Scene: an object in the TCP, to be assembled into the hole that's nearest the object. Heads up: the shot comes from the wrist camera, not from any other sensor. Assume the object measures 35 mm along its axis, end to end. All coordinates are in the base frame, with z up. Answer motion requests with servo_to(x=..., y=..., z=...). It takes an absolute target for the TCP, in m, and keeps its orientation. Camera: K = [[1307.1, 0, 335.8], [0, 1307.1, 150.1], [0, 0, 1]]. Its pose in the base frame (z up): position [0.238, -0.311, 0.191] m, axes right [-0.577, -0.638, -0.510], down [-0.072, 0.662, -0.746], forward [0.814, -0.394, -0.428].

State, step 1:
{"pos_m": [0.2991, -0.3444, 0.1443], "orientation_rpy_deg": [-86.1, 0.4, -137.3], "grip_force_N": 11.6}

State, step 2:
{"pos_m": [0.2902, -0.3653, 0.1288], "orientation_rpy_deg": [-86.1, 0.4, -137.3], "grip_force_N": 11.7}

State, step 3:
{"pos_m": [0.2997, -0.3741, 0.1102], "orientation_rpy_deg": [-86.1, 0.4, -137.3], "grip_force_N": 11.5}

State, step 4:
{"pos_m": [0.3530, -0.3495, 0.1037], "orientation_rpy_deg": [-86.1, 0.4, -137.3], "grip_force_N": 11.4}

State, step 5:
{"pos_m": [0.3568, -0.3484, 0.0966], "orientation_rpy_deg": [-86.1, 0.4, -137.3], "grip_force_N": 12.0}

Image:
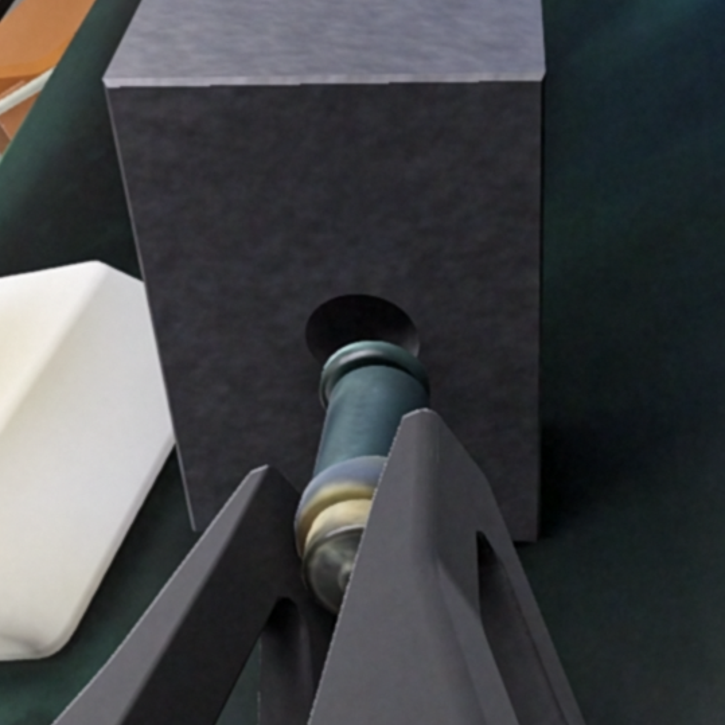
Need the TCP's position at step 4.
[0.3530, -0.3495, 0.1037]

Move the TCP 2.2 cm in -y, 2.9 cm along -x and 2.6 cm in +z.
servo_to(x=0.3278, y=-0.3704, z=0.1226)
